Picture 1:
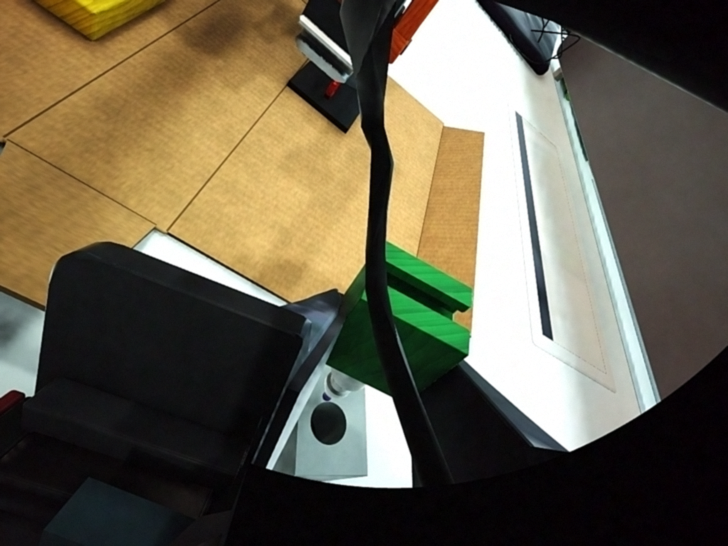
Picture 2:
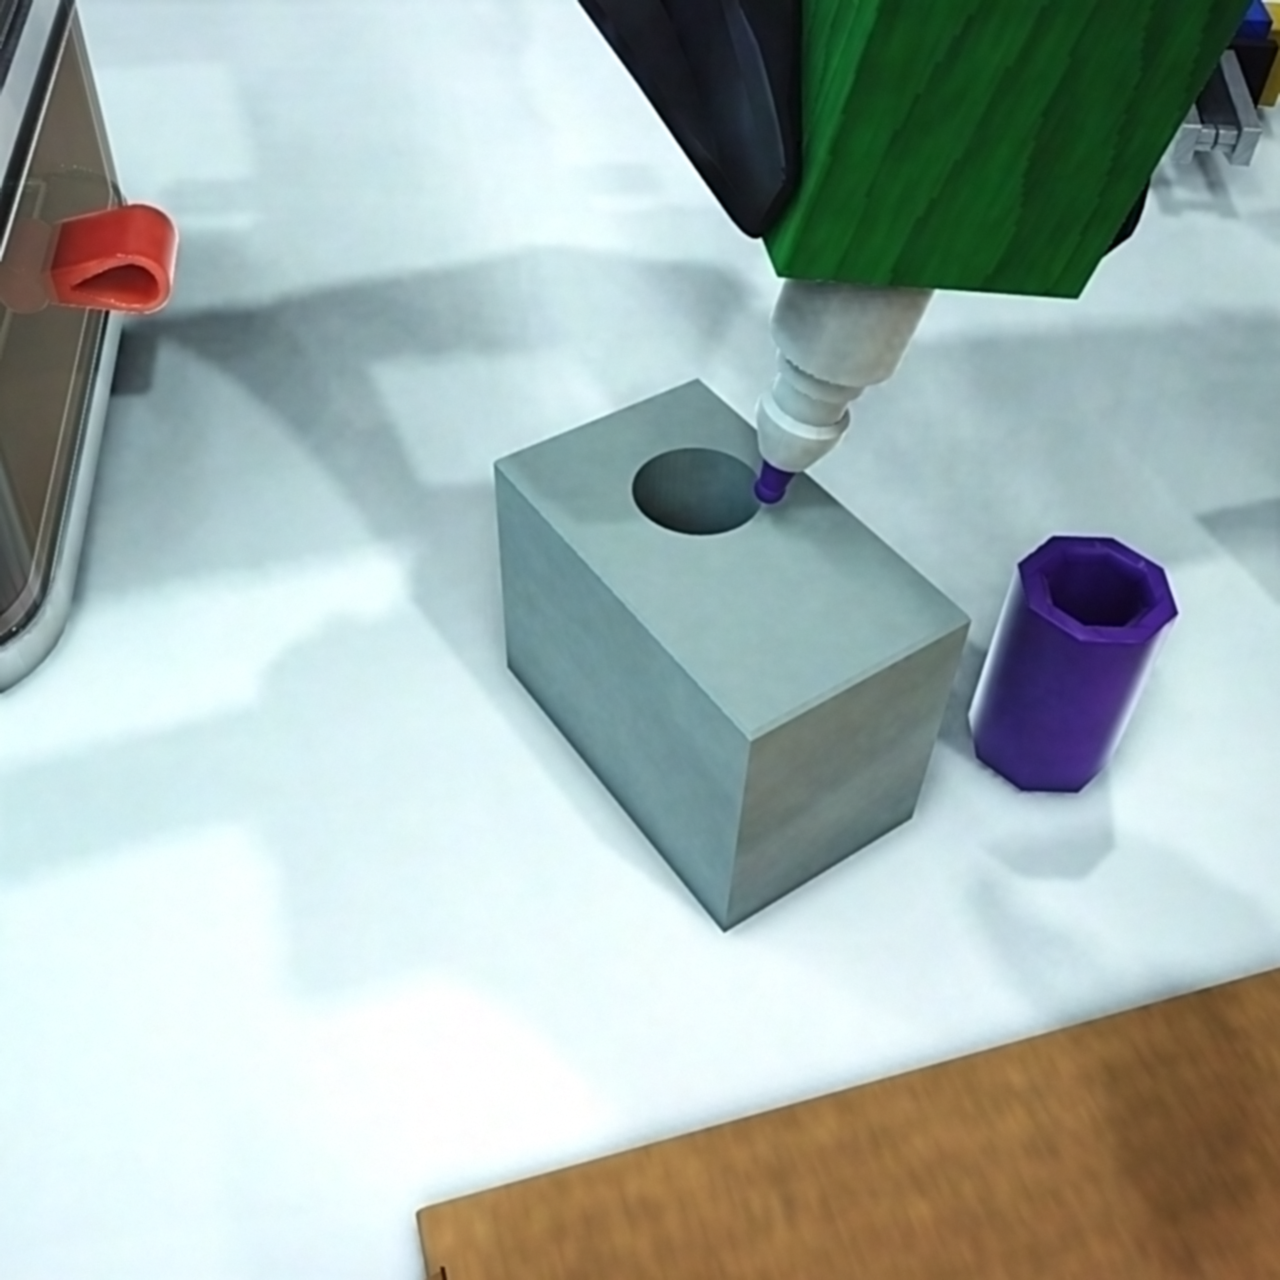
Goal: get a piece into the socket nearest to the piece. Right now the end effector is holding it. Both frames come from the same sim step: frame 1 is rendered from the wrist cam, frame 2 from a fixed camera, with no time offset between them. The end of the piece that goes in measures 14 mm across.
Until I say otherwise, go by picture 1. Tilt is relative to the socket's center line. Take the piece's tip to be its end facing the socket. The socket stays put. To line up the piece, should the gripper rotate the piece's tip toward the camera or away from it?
Rotate the tip 4° toward the camera.
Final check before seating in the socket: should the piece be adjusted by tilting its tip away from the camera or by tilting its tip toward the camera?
It should be adjusted by tilting its tip 4° toward the camera.
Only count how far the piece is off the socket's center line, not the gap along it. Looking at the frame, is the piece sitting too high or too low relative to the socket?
Too high
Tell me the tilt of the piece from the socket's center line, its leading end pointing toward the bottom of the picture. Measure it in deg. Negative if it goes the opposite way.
12
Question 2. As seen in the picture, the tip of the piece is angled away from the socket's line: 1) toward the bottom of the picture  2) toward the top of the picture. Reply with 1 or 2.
1
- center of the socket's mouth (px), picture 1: (329, 422)
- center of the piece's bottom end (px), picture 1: (325, 398)
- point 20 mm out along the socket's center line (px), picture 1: (357, 413)
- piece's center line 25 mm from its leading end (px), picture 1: (351, 369)
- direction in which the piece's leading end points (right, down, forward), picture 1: [-0.42, 0.60, 0.68]
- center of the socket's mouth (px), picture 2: (697, 490)
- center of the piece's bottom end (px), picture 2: (765, 499)
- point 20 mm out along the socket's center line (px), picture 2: (708, 350)
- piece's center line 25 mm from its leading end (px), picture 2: (839, 328)
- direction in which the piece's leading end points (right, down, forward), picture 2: [-0.23, 0.61, 0.76]
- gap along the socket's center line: 3.1 mm
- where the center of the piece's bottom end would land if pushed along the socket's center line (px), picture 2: (762, 519)
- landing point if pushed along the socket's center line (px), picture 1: (321, 399)
